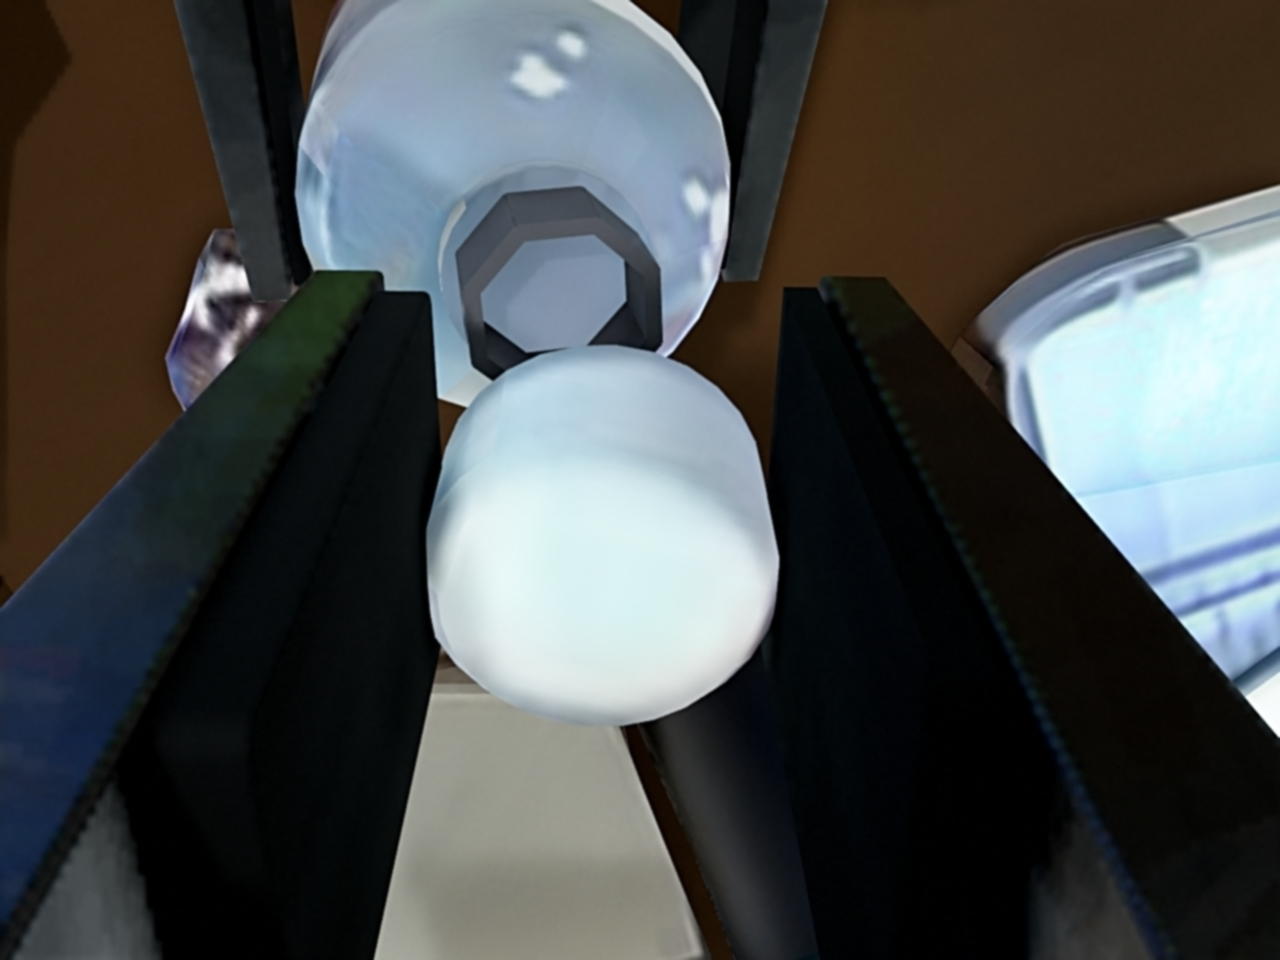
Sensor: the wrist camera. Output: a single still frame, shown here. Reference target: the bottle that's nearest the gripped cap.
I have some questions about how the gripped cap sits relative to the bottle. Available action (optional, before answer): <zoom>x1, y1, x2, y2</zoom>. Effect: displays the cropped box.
<zoom>270, 110, 970, 810</zoom>
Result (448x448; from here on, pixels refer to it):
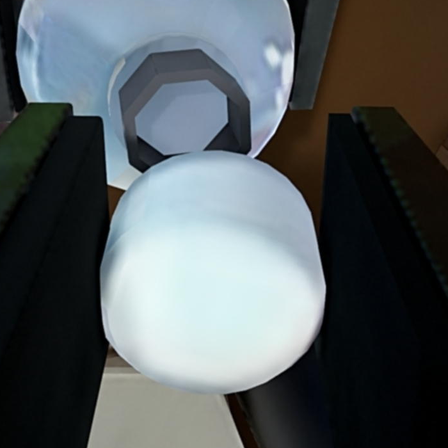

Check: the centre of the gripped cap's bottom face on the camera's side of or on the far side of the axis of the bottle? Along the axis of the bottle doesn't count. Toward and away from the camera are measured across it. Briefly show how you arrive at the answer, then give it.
Leading end at (212, 244), bottle at (189, 133)
Gap along the axis ≈ 20.3 mm
Pushed straight on, it lands at (186, 167)
Its miss has a component of 31.2 px away from the camera
Scale that way ≈ 7.18 px/mm
Offset = 31.2 / 7.18 = 4.3 mm
Answer: far side

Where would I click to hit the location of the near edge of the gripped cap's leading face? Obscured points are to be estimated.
(179, 154)

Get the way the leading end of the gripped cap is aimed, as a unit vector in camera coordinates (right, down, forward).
[-0.01, -0.51, 0.86]

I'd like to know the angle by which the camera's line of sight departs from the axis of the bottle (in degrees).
23 degrees
